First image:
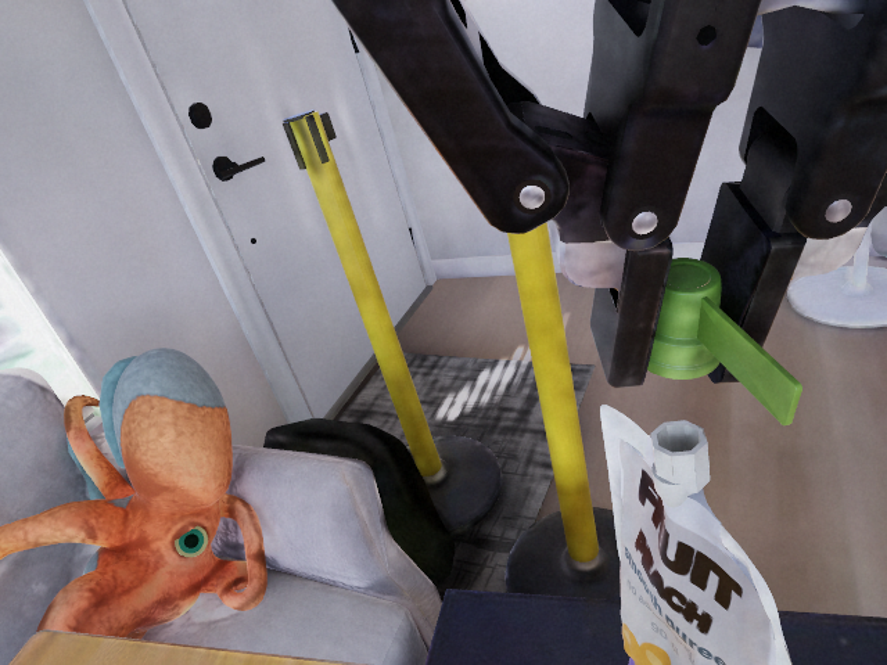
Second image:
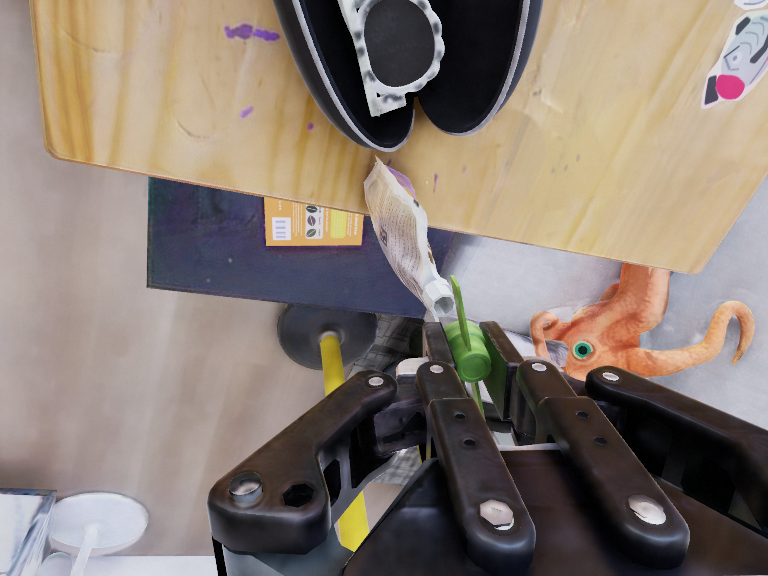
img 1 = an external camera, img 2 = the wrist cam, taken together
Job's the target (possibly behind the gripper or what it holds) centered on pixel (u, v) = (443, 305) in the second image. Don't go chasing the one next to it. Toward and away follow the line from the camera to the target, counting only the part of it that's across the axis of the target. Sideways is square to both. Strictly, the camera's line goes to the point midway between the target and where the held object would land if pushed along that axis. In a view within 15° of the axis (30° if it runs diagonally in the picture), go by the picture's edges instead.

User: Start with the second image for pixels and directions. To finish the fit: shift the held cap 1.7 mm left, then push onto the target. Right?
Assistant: Not yet. That move goes the wrong way. Swing the held cap's rear end 10 deg away from the camera, pivoting on its leading end. Shift the held cap 1.7 mm right. Then slide it straight on.

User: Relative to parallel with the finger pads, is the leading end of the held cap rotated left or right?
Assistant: Left
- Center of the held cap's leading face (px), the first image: [675, 351]
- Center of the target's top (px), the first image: [678, 437]
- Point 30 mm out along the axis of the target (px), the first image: [668, 329]
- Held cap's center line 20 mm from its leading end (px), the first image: [684, 273]
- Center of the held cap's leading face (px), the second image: [459, 339]
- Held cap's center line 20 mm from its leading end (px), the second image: [474, 368]
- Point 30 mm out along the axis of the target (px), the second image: [470, 348]
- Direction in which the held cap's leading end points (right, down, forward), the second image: [-0.10, -0.39, 0.91]
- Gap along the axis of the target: 23.2 mm
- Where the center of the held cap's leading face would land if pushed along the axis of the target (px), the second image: [440, 308]
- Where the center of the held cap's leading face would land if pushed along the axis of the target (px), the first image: [682, 433]

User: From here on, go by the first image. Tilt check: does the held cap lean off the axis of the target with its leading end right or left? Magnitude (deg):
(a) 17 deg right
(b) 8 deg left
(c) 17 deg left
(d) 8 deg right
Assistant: b

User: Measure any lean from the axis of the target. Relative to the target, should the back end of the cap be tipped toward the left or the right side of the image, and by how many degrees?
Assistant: Toward the left side, 8 degrees

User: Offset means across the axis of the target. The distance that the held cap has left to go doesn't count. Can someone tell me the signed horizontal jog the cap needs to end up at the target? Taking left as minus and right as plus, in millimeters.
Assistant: -1.1 mm

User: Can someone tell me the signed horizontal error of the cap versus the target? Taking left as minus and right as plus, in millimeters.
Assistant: +1.1 mm
